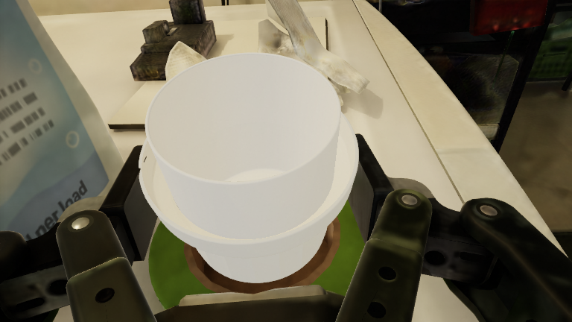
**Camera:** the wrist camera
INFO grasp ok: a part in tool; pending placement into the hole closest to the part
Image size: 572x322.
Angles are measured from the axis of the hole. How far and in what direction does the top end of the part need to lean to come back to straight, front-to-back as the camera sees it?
12° away from the camera
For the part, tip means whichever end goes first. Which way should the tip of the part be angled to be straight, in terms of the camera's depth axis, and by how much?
Toward the camera, 12°
